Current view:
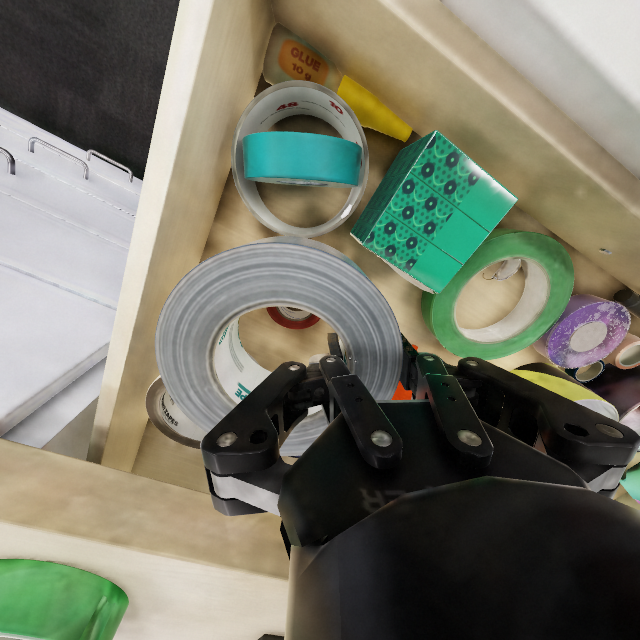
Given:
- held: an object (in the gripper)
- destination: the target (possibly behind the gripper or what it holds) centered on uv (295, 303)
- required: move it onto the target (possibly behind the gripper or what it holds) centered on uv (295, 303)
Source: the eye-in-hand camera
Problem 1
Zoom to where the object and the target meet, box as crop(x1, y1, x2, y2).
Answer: crop(170, 180, 440, 450)
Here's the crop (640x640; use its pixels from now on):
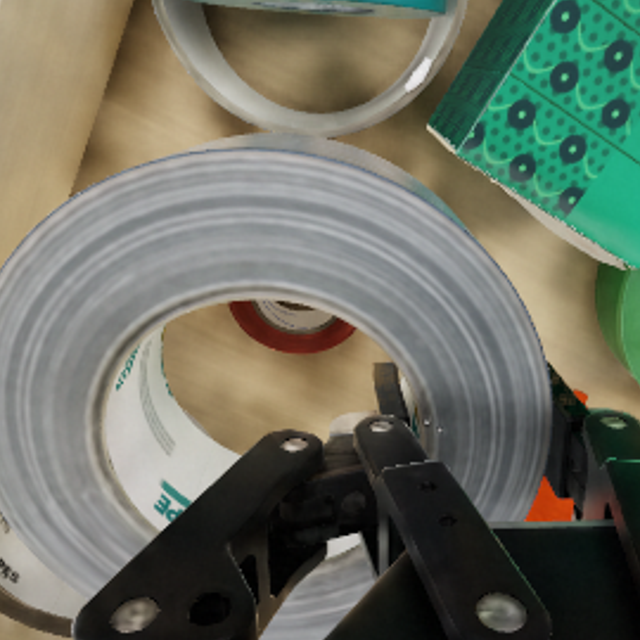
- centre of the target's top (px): (298, 292)
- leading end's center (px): (283, 363)
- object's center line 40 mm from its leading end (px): (267, 429)
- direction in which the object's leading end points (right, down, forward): [-0.01, -0.38, 0.93]
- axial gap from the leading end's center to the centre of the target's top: 38.2 mm
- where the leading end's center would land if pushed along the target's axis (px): (293, 313)
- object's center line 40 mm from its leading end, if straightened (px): (269, 439)
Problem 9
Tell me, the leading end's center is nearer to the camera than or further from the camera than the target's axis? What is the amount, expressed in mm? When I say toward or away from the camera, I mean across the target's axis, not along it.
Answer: further, 8.6 mm
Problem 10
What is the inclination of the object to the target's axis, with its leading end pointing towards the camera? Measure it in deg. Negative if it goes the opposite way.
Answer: -4
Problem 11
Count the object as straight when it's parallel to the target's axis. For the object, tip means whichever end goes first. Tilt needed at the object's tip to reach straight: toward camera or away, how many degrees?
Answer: Toward, 4°
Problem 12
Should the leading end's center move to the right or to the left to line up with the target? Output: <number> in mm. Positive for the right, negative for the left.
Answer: 0.3
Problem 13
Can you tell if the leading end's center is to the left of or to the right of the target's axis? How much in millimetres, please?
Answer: left, 0.3 mm
